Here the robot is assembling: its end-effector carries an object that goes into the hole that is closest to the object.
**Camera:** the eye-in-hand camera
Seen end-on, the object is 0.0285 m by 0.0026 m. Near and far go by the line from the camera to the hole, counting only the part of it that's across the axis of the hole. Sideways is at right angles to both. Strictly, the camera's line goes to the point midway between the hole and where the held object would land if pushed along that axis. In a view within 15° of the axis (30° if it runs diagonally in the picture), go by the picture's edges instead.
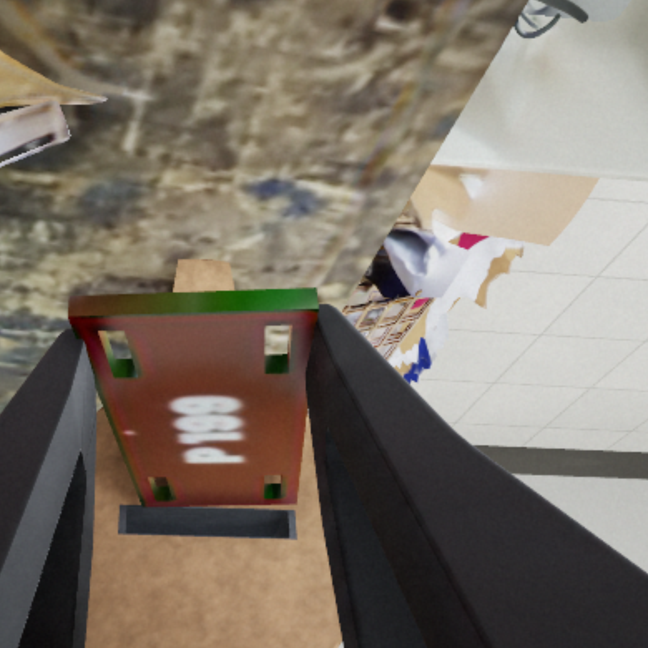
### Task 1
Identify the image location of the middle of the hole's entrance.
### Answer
x=208, y=521
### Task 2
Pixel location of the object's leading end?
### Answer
x=219, y=498
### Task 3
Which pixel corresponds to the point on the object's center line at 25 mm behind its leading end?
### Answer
x=213, y=455
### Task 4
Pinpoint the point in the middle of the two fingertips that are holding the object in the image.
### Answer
x=198, y=355
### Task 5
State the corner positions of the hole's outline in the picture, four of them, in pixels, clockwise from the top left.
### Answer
x=126, y=505, x=288, y=510, x=289, y=538, x=125, y=533
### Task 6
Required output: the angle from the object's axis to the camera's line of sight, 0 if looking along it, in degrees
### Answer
15
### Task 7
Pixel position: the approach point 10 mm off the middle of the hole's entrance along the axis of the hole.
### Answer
x=214, y=504
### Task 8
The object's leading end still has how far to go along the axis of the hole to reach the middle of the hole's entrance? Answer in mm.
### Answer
5.4 mm
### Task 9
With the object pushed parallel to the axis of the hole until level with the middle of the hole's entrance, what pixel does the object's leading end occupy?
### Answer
x=215, y=507
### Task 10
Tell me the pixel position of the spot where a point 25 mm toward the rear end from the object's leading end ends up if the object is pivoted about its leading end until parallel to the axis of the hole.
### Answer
x=237, y=448
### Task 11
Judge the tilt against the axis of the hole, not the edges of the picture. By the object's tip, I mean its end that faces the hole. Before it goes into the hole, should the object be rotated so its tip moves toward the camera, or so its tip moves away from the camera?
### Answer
It should be rotated so its tip moves toward the camera.
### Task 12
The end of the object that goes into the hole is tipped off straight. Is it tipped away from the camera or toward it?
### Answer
away
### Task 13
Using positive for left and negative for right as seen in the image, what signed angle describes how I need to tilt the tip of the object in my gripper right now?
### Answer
7°
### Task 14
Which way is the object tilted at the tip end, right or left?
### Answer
Right
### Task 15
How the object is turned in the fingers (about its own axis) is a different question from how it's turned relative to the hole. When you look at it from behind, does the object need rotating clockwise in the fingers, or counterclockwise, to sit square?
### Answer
counterclockwise
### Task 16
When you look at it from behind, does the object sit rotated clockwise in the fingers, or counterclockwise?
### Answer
clockwise
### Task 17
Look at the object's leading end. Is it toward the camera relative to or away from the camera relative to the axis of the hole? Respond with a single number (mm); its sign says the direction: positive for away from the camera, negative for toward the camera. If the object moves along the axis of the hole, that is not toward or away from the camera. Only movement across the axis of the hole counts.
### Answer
2.9
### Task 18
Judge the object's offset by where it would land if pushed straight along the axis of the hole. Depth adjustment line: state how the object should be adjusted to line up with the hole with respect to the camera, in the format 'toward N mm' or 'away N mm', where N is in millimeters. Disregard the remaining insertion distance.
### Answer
toward 2.9 mm
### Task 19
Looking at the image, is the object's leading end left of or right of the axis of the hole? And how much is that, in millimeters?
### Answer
0.5 mm right
